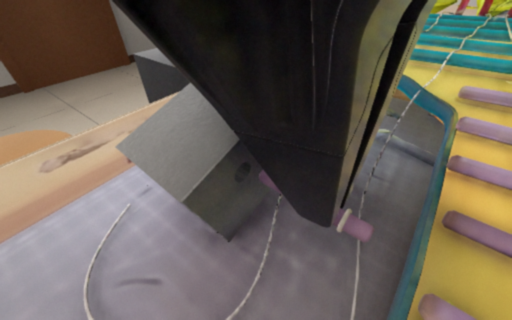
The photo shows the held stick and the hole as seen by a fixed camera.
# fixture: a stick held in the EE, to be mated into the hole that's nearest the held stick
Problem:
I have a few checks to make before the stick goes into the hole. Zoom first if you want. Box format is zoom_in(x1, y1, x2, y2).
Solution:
zoom_in(180, 110, 280, 210)
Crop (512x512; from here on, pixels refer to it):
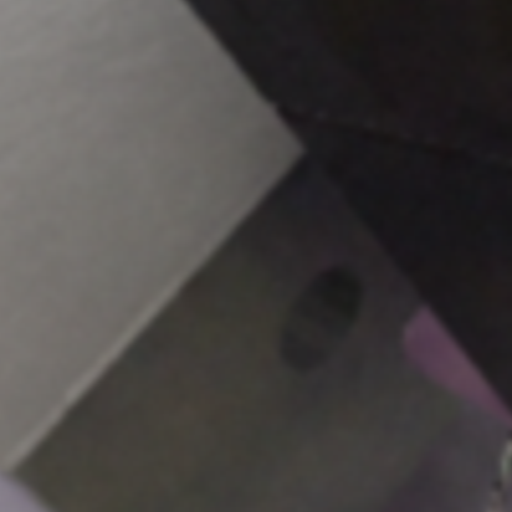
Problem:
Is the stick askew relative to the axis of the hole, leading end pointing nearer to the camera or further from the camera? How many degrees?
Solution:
1 degree further
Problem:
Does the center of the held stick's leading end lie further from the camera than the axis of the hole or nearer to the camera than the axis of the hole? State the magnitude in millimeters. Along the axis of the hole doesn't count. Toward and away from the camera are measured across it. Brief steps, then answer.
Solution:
Leading end at [420, 328], hole at [322, 318]
Gap along the axis ≈ 4.1 mm
Pushed straight in, it lands at [377, 303]
Its miss has a component of 40.0 px further from the camera
Scale that way ≈ 6.7 px/mm
Offset = 40.0 / 6.7 = 6.0 mm
Answer: 6.0 mm further
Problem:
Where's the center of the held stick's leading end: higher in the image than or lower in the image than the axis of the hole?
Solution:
Higher
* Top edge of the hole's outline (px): [353, 266]
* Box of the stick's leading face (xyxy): [396, 294, 443, 361]
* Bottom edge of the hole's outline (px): [291, 371]
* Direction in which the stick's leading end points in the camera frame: [-0.77, -0.41, 0.49]
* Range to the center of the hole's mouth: 8.0 cm
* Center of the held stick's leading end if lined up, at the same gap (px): [366, 345]
